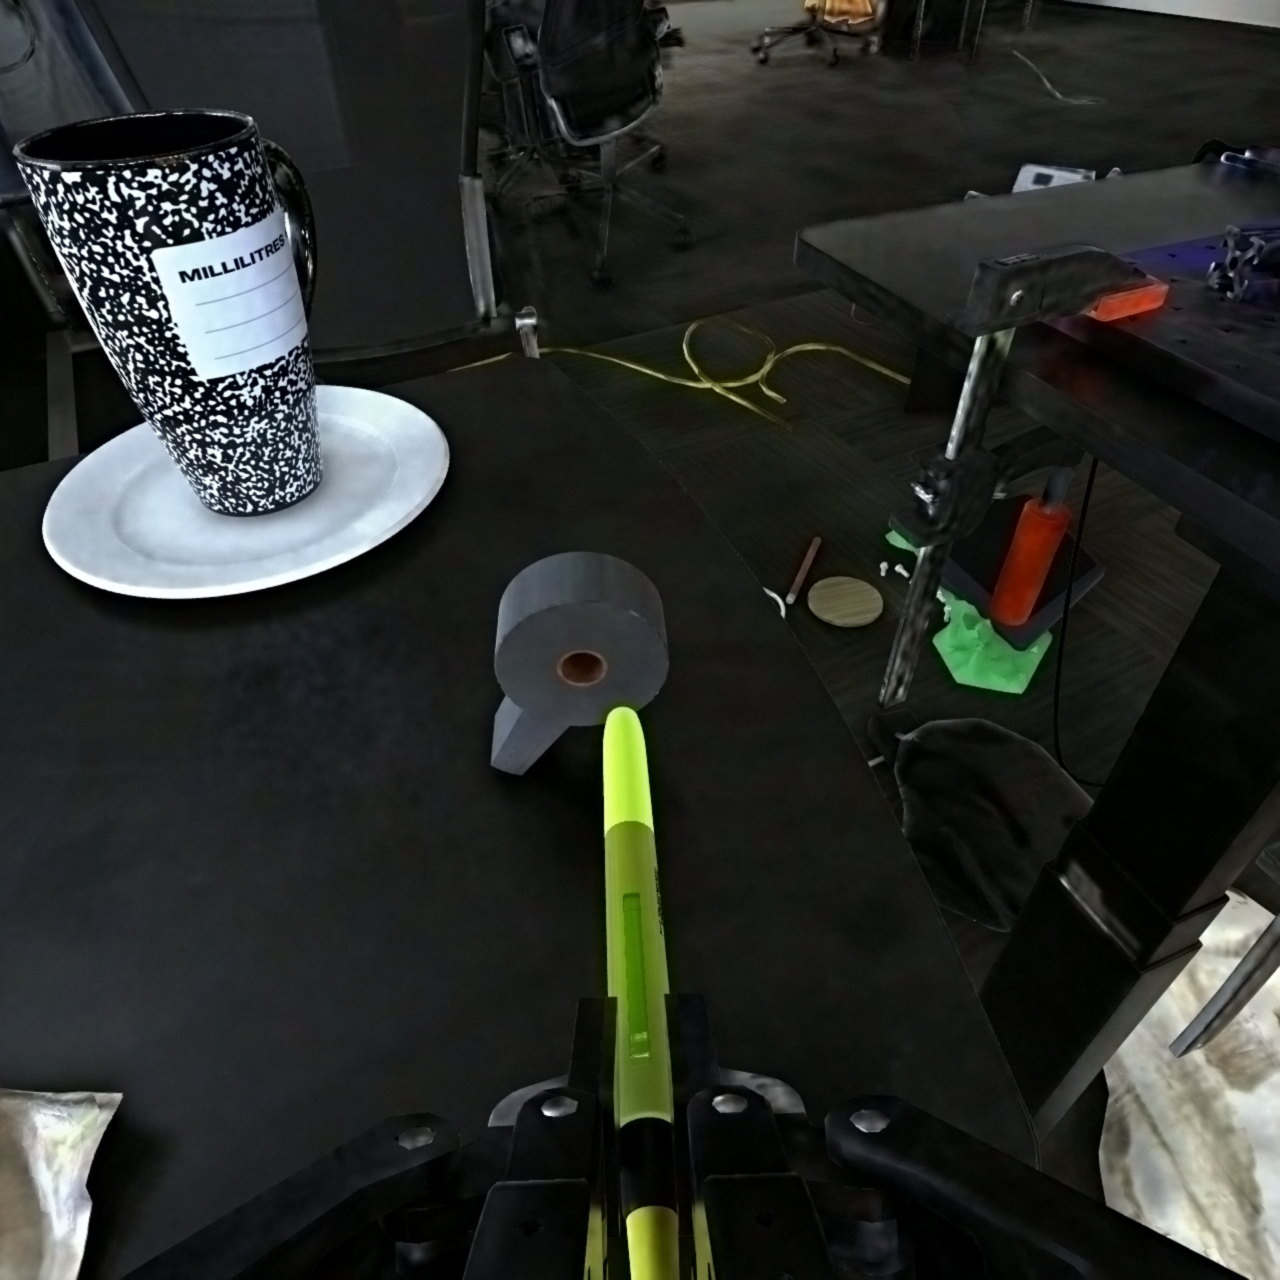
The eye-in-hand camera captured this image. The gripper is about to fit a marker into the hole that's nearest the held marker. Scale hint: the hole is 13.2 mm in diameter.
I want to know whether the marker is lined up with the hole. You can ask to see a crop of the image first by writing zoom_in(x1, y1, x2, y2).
zoom_in(460, 580, 740, 860)
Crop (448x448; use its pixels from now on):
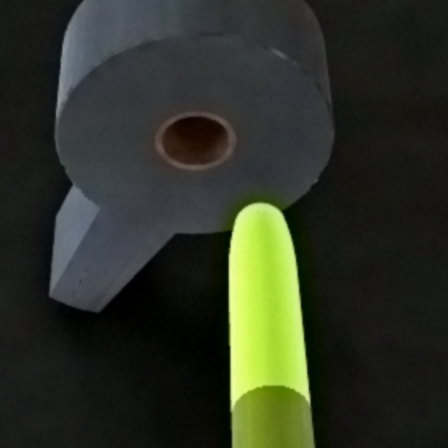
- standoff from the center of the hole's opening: 17.8 mm
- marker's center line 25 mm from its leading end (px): [264, 306]

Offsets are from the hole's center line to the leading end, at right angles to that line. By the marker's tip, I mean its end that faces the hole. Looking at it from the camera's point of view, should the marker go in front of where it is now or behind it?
front

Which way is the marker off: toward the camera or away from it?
Away from the camera, 3.8 mm.
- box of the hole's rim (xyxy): [161, 116, 229, 165]
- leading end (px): [259, 219]

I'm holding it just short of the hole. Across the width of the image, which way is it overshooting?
To the right.
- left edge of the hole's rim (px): [161, 142]

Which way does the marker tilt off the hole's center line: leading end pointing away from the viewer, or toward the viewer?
away

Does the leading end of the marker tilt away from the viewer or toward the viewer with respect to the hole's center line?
away
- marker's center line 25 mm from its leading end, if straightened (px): [266, 326]
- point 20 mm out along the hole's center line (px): [196, 217]
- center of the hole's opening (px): [195, 141]

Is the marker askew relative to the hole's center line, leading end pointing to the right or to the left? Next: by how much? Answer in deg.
0°
